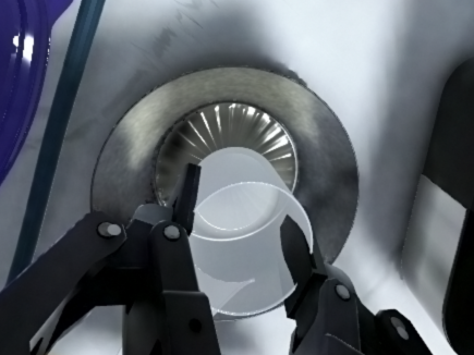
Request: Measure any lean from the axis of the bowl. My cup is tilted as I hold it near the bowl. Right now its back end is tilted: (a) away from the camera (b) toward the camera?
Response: b
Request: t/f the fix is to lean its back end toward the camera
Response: false
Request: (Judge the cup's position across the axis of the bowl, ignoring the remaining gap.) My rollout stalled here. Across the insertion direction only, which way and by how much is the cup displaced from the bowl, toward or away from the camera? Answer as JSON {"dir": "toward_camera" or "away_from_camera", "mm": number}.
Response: {"dir": "toward_camera", "mm": 6.0}
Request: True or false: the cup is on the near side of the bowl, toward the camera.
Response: True
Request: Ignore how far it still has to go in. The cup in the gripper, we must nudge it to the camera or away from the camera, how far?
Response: Away from the camera, 6.0 mm.
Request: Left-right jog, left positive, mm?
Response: 1.6 mm
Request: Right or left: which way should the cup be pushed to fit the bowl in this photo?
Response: It should be pushed to the left.
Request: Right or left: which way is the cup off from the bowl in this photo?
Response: It's off to the right.
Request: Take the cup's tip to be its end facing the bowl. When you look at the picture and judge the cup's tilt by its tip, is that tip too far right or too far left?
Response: The tip is too far left.
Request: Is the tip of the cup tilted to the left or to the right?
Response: The tip is tilted to the left.
